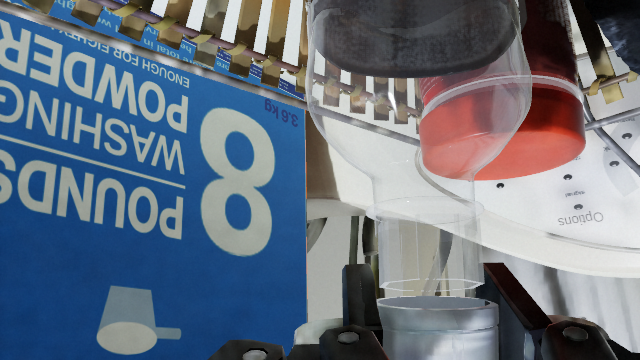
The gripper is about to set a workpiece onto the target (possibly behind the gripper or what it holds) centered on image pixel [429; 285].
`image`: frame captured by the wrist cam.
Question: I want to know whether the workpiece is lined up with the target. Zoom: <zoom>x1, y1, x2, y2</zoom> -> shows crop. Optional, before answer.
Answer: <zoom>290, 140, 510, 360</zoom>
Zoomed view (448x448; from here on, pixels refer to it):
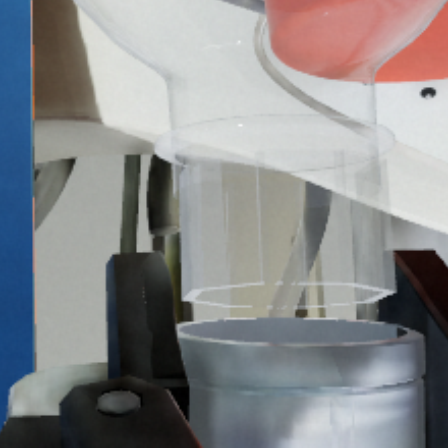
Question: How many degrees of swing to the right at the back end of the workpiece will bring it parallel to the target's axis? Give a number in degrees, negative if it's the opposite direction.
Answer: 1.8
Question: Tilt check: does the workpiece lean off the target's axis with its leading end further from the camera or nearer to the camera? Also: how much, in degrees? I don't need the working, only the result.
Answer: Nearer, 11.8°
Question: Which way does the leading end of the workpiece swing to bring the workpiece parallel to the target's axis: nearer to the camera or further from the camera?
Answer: Further
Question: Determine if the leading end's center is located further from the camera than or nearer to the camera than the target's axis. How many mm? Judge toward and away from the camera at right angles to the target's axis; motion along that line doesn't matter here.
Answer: Nearer, 4 mm
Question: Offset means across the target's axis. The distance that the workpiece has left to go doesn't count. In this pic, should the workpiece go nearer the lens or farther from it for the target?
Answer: Farther
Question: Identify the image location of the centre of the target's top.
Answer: (285, 296)
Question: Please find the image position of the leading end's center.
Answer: (290, 329)
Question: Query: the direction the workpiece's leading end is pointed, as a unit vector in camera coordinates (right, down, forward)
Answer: [0.00, -1.00, 0.09]
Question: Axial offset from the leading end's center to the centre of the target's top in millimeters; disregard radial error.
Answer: 4 mm
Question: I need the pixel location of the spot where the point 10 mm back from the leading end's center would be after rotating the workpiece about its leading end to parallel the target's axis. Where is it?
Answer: (295, 415)
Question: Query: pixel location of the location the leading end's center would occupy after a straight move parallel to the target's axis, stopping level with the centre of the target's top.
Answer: (289, 292)
